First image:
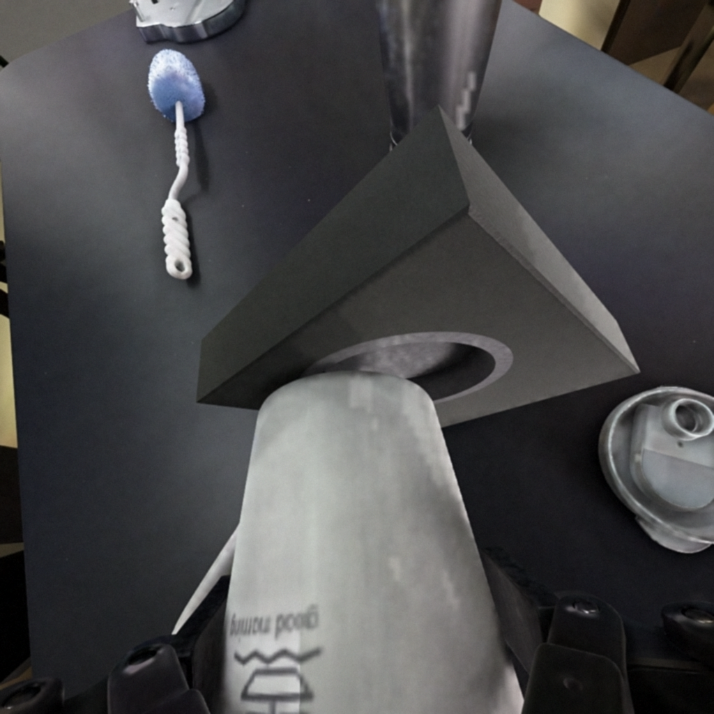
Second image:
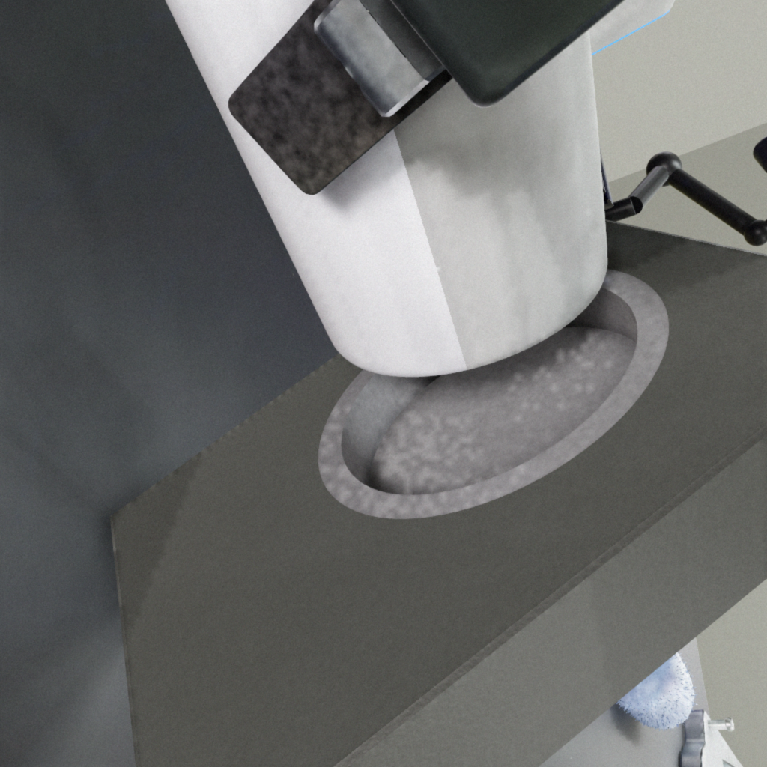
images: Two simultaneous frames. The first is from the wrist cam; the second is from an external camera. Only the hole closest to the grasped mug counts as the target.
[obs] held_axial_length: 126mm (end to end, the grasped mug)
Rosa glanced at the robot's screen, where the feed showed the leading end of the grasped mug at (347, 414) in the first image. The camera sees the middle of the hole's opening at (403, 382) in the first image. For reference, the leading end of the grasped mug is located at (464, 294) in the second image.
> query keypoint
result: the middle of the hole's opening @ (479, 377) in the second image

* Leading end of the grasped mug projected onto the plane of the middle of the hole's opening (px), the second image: (479, 323)
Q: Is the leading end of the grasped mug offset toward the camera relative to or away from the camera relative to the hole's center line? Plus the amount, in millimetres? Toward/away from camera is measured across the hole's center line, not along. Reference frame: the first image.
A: Away, 4.6 mm
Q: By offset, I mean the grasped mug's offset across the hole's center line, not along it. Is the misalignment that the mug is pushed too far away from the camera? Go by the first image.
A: Yes
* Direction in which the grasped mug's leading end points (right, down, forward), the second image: [0.30, 0.77, 0.56]
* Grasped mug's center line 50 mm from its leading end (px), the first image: (358, 551)
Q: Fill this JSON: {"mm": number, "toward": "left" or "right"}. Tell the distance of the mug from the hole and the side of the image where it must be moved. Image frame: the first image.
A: {"mm": 24.7, "toward": "right"}
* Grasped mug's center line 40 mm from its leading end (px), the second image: (422, 147)
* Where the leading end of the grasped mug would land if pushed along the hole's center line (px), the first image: (345, 393)
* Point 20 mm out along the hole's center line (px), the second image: (442, 310)
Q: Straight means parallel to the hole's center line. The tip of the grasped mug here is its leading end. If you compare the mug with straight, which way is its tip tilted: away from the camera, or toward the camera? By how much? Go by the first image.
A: Away from the camera, 11 degrees
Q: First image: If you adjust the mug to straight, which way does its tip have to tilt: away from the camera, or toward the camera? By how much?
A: Toward the camera, 11 degrees
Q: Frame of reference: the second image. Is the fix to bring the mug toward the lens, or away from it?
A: Toward the lens, 24.2 mm.
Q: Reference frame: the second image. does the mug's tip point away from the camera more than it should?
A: yes
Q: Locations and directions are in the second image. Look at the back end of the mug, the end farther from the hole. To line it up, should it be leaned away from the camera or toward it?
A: Away
